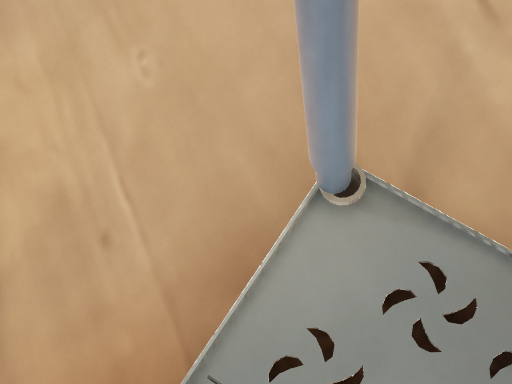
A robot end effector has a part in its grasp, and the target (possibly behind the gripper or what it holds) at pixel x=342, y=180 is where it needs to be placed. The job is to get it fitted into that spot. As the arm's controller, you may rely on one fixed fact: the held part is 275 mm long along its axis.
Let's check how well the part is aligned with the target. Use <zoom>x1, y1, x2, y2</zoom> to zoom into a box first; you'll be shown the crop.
<zoom>270, 110, 390, 230</zoom>
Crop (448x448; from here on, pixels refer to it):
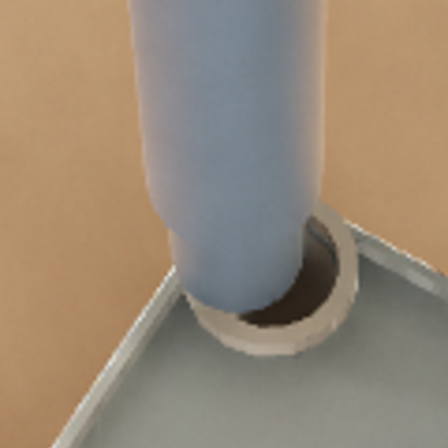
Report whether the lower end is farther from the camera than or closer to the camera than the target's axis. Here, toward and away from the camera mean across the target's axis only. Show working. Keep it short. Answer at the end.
Lower end at (237, 251), target at (270, 263)
Gap along the axis ≈ 0.5 mm
Pushed straight in, it lands at (237, 253)
Its miss has a component of 11.8 px farther from the camera
Scale that way ≈ 9.68 px/mm
Offset = 11.8 / 9.68 = 1.2 mm
Answer: farther
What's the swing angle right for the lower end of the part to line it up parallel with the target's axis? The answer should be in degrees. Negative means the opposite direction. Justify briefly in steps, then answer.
Lower end at (237, 251)
30 mm back along its center line: (231, 115)
If it were straight, that would be at (228, 117)
The difference has a component of 3.5 px right
At about 11.57 px/mm, that's 3.5 / 11.57 = 0.3 mm
Its top leans asin(0.3 / 30) = 1° that way, so its lower end points left
Answer: +1
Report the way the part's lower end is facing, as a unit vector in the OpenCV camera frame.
[0.10, 0.38, 0.92]
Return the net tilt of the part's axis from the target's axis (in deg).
1°
